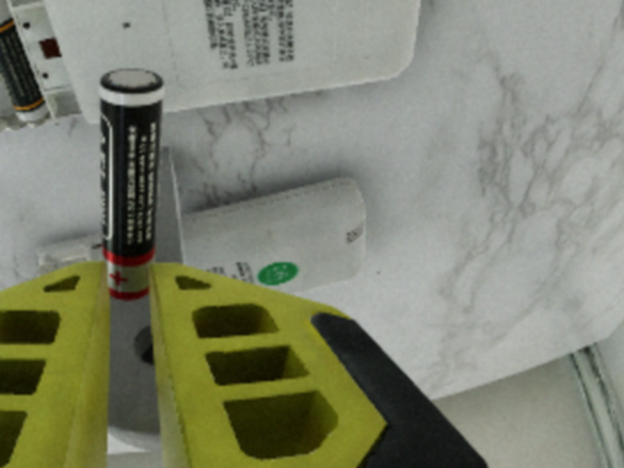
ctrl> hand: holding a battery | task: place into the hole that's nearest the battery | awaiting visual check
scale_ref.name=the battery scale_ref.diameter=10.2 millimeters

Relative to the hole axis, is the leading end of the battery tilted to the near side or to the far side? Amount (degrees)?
11° to the near side
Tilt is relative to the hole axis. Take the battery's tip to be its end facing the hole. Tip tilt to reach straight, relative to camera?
11° away from the camera.
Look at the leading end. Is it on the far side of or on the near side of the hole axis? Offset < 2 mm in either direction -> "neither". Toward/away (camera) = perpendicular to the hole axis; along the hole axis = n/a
neither
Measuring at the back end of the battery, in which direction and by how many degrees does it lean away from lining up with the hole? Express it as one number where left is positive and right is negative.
-16°
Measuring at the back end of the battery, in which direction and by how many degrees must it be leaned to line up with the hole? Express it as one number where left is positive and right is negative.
+16°
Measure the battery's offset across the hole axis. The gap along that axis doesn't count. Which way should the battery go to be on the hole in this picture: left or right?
right
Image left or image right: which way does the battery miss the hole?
Image left
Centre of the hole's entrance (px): (155, 344)
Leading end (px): (127, 288)
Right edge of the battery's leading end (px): (151, 284)
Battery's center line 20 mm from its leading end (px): (129, 207)
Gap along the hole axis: 28 mm
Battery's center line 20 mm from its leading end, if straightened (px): (103, 228)
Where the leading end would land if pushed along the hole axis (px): (151, 346)
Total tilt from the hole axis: 20°
